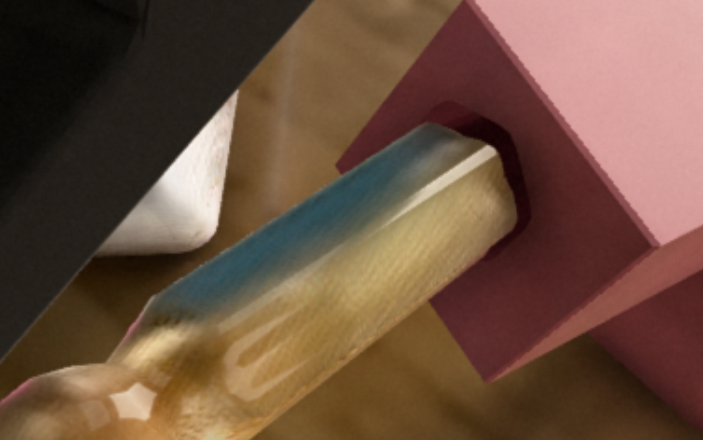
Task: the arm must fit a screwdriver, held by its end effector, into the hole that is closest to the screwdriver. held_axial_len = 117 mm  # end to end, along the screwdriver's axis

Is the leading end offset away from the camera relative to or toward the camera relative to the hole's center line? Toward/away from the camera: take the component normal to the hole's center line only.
toward
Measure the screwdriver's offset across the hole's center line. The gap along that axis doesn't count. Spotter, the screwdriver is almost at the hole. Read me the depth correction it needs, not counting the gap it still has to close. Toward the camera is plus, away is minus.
-2.1 mm
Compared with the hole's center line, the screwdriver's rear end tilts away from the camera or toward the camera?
toward
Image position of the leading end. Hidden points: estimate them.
(468, 179)
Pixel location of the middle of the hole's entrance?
(464, 181)
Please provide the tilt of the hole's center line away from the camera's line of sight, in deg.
45.9°
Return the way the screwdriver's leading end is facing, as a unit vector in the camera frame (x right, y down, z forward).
[0.68, -0.43, 0.59]
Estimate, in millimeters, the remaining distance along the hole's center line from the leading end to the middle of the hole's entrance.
1.5 mm
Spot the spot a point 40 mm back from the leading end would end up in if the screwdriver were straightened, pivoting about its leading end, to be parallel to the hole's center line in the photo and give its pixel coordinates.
(113, 326)
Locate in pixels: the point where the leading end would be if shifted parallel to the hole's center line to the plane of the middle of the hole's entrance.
(479, 174)
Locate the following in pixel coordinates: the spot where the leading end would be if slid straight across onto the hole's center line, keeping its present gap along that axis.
(453, 186)
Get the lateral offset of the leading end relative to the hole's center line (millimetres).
2.2 mm
